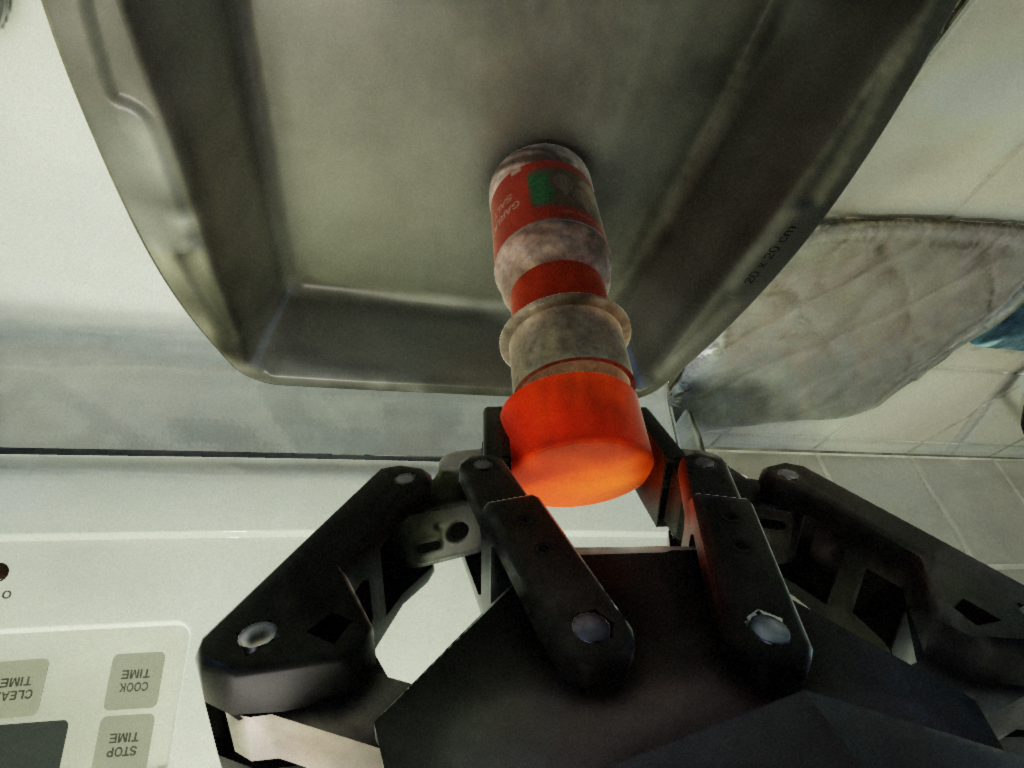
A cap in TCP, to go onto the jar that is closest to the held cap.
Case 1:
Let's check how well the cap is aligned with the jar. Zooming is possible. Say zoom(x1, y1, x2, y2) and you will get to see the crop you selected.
zoom(430, 260, 700, 530)
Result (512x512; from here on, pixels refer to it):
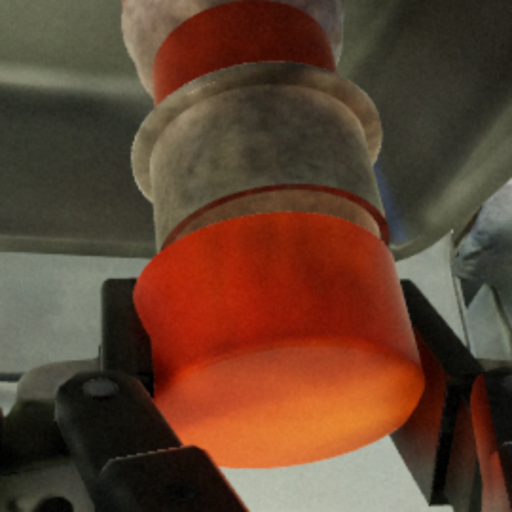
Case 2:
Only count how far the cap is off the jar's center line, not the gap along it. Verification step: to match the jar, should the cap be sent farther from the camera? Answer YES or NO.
NO
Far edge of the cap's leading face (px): (275,352)
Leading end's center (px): (263,290)
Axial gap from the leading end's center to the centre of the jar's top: 4.6 mm
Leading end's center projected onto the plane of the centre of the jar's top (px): (259,267)
